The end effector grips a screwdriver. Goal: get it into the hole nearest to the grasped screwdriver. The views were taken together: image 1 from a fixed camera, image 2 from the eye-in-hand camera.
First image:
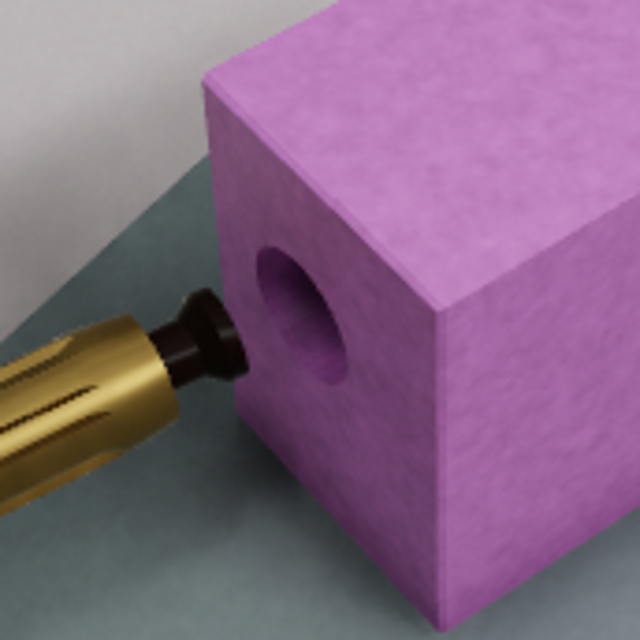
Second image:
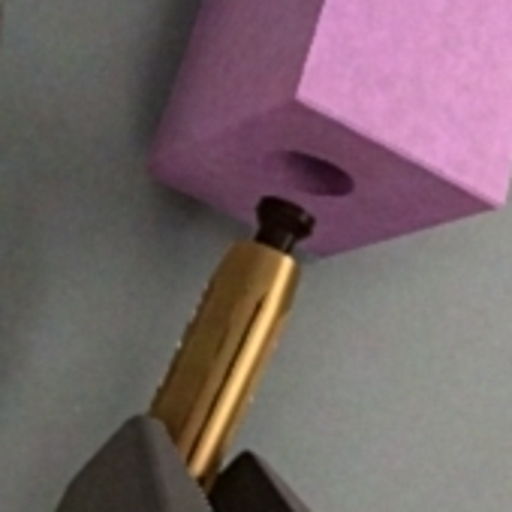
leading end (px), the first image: (227, 329)
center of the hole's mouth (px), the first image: (301, 315)
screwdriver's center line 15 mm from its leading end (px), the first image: (61, 411)
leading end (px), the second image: (288, 210)
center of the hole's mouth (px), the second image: (306, 174)
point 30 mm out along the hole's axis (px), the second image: (237, 396)
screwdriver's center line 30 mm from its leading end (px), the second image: (188, 428)
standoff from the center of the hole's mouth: 6.1 mm
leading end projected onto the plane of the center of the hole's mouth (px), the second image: (301, 166)
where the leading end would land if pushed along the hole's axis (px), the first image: (289, 293)
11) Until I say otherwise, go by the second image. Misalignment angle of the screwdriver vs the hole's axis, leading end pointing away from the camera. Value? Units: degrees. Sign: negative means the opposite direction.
0
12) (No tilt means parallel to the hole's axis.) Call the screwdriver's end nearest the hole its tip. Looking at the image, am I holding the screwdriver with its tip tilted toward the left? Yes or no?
No
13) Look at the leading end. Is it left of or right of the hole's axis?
left
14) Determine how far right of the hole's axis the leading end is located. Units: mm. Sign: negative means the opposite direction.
-0.8
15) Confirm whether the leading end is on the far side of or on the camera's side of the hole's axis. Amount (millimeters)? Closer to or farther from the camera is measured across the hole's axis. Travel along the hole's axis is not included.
camera's side, 1.9 mm
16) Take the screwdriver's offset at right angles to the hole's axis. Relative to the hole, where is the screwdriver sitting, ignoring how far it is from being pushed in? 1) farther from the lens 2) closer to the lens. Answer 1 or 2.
2
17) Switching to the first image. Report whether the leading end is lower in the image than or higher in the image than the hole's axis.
higher
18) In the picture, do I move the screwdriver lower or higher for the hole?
Move it lower in the picture.
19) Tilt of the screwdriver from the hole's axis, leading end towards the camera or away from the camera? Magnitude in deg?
towards, 6°
